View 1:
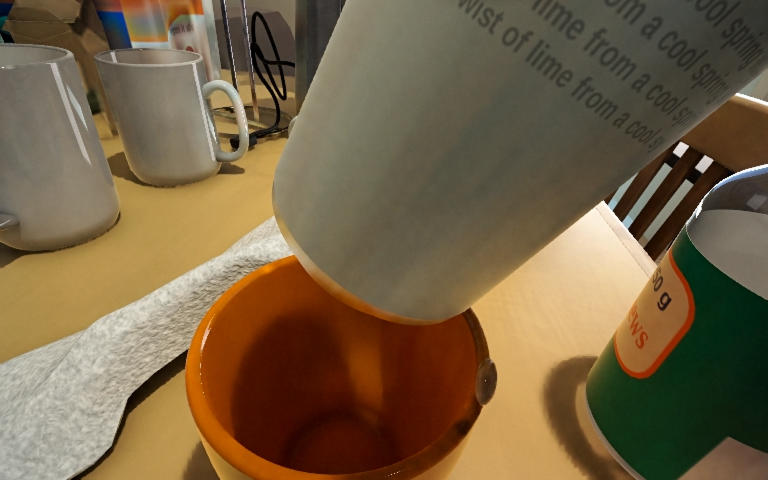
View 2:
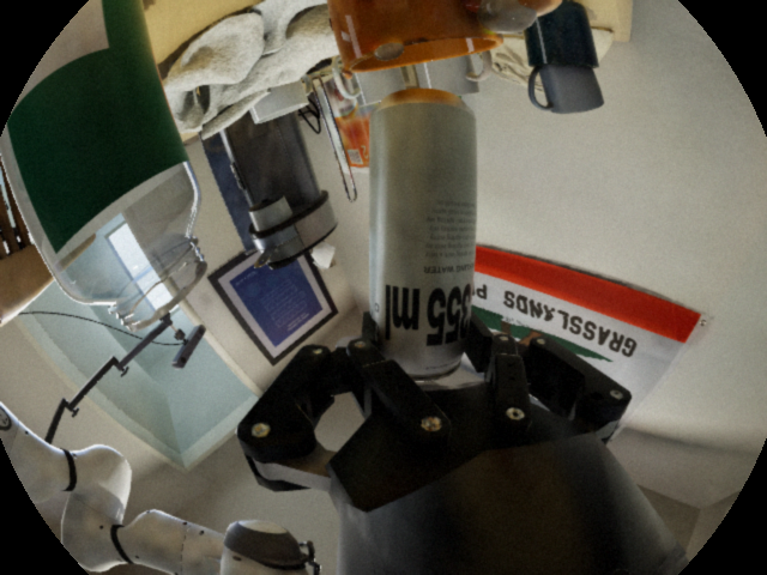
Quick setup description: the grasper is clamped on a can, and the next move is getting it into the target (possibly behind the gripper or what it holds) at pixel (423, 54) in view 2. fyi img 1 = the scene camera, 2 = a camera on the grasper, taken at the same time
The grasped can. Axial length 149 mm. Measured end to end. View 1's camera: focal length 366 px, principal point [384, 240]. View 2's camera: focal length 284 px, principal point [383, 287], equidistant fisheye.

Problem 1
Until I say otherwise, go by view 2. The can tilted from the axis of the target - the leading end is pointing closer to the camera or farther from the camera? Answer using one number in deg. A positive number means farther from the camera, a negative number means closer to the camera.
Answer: 24.8
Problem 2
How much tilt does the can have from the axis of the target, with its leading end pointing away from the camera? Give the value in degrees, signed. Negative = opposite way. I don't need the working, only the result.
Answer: 24.8
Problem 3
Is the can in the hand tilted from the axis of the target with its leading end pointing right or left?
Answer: right
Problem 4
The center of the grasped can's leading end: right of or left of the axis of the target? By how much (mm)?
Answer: 8 mm left
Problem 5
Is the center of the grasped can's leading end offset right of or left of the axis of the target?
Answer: left
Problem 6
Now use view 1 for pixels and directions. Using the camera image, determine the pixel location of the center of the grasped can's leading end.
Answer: [369, 242]
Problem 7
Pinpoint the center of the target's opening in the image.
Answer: [345, 330]
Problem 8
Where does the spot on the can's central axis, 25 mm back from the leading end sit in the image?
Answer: [421, 173]
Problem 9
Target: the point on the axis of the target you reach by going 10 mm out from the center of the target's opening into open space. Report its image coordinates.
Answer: [346, 306]
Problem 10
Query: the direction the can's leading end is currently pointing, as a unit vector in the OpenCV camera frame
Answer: [-0.49, 0.62, 0.61]
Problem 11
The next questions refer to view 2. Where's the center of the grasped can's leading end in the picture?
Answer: [422, 104]
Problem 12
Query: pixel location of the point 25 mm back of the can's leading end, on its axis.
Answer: [423, 145]
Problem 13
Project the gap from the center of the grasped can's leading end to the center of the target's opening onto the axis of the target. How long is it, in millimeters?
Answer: 29 mm
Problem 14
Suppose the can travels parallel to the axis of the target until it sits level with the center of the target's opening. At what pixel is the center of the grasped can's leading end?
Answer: [409, 56]
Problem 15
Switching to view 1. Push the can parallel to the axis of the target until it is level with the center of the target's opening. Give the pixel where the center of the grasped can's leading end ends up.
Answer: [364, 317]
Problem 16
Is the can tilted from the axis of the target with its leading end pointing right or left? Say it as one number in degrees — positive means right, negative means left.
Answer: -24.9
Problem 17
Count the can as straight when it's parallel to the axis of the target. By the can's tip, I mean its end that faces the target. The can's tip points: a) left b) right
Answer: a
